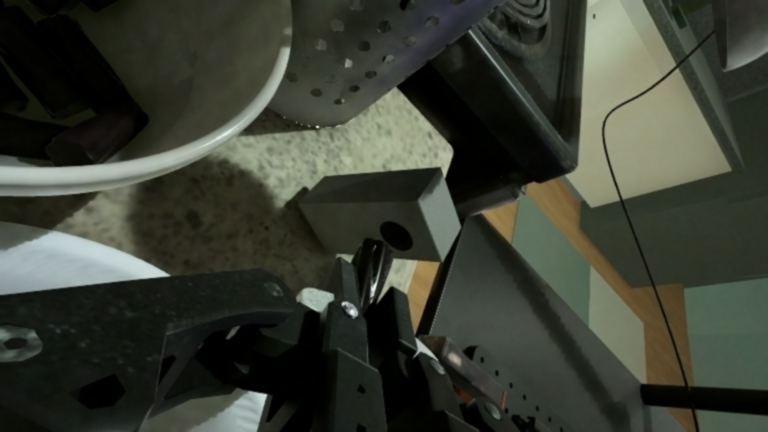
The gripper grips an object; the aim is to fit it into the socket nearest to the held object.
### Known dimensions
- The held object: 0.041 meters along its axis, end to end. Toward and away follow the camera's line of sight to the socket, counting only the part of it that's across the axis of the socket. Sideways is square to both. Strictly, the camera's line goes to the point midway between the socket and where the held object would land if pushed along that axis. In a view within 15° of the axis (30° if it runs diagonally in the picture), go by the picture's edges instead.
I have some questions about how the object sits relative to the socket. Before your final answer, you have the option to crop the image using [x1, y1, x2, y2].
[290, 140, 480, 330]
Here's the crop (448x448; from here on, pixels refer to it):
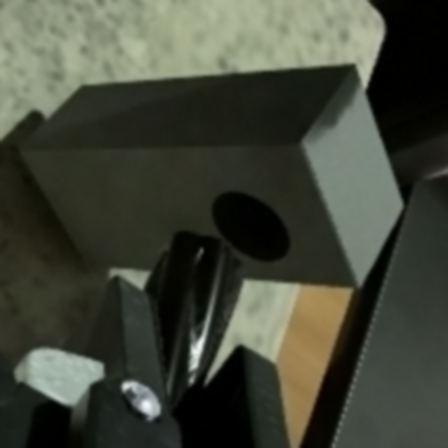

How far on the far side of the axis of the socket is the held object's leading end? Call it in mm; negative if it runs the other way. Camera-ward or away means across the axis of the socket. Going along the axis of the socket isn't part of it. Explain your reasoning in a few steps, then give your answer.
Leading end at (205, 258), socket at (250, 227)
Gap along the axis ≈ 20.8 mm
Pushed straight in, it lands at (257, 185)
Its miss has a component of 38.4 px to the near side
Scale that way ≈ 3.16 px/mm
Offset = 38.4 / 3.16 = 12.2 mm
=> -12.2

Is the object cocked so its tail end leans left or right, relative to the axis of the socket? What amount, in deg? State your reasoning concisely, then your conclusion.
Leading end at (205, 258)
20 mm back along its center line: (169, 349)
If it were straight, that would be at (147, 340)
The difference has a component of 22.9 px right
At about 6.09 px/mm, that's 22.9 / 6.09 = 3.8 mm
Its tail end leans asin(3.8 / 20) = 11° that way, so its leading end points left
=> 11 degrees right

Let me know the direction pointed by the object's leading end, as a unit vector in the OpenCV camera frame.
[0.29, -0.69, 0.67]

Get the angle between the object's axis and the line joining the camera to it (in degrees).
53

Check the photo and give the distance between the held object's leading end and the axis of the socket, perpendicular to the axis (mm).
12.7
